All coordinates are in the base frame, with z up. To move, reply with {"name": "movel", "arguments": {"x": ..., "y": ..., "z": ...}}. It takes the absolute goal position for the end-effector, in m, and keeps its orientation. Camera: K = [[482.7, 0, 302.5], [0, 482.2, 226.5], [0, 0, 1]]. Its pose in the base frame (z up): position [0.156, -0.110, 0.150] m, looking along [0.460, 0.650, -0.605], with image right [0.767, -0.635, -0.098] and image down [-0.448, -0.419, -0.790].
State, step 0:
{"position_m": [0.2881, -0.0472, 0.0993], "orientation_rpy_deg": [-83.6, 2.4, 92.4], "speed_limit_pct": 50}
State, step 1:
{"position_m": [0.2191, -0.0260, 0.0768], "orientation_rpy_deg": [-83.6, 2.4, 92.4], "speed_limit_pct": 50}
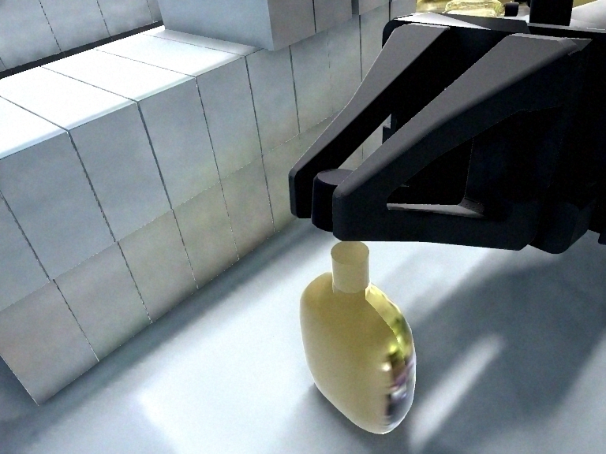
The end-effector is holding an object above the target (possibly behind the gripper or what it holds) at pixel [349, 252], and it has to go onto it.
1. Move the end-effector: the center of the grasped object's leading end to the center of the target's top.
{"name": "movel", "arguments": {"x": 0.2209, "y": -0.0288, "z": 0.0661}}
